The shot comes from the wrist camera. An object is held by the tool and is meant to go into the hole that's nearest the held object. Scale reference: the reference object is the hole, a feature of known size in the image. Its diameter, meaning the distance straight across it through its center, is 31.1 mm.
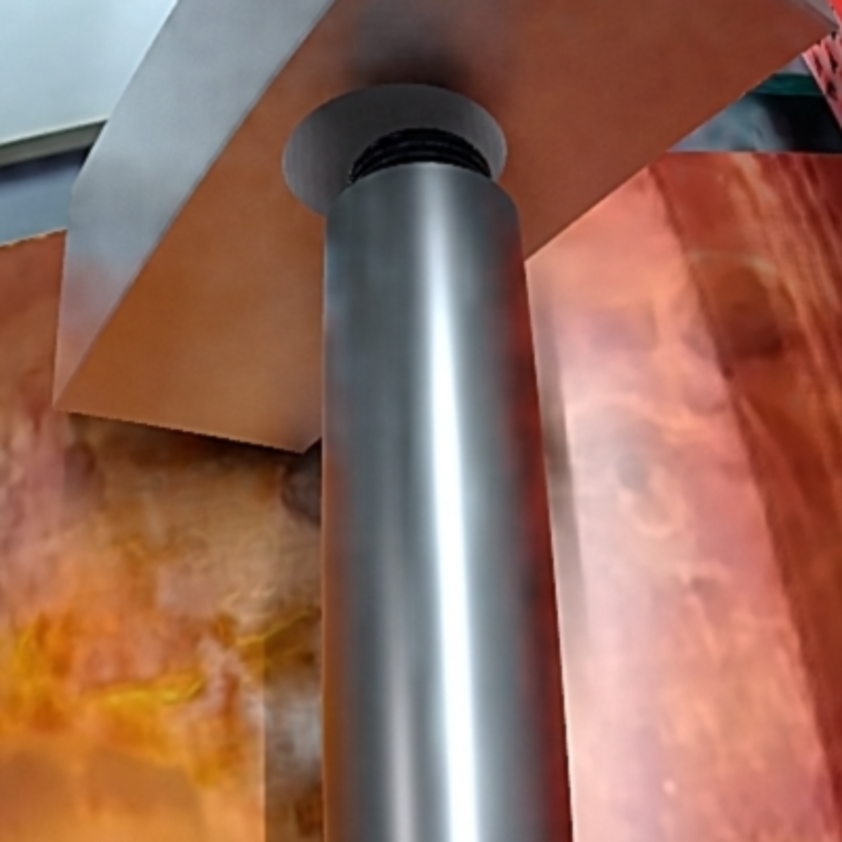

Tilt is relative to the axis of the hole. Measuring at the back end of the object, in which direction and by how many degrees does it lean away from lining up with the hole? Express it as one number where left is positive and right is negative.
+2.5°
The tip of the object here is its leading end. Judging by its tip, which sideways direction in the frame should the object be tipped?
Left
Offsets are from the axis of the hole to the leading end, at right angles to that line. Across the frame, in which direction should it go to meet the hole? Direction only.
left
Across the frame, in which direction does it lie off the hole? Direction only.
right
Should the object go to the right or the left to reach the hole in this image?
The left
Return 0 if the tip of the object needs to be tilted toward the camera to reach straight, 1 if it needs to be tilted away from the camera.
0
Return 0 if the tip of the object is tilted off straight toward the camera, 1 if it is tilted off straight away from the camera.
1
